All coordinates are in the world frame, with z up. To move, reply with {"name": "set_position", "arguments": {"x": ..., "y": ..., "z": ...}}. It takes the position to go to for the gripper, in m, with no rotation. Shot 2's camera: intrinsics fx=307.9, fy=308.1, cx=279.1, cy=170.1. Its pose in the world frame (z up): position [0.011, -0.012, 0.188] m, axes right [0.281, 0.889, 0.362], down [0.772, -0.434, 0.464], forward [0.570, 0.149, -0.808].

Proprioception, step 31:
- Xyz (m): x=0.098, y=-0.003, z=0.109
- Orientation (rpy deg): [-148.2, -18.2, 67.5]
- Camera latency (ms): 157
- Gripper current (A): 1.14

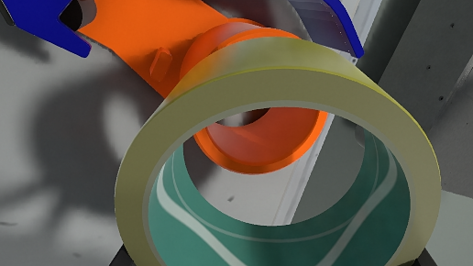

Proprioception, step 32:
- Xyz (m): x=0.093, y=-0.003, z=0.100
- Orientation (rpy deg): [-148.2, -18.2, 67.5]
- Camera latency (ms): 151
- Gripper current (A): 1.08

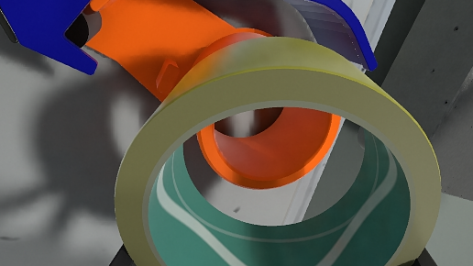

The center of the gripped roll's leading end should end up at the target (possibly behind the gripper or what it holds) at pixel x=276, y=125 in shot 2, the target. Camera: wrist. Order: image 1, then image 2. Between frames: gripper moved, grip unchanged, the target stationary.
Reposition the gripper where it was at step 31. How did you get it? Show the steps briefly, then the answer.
Now at x=0.093, y=-0.003, z=0.100
Move by x=0.005, y=0.000, z=0.009
x: 0.093 + 0.005 = 0.098
y: -0.003 + 0.000 = -0.003
z: 0.100 + 0.009 = 0.109
Final answer: {"name": "set_position", "arguments": {"x": 0.098, "y": -0.003, "z": 0.109}}

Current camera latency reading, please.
151 ms

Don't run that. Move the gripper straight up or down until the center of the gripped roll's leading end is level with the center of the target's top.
{"name": "set_position", "arguments": {"x": 0.093, "y": -0.003, "z": 0.077}}
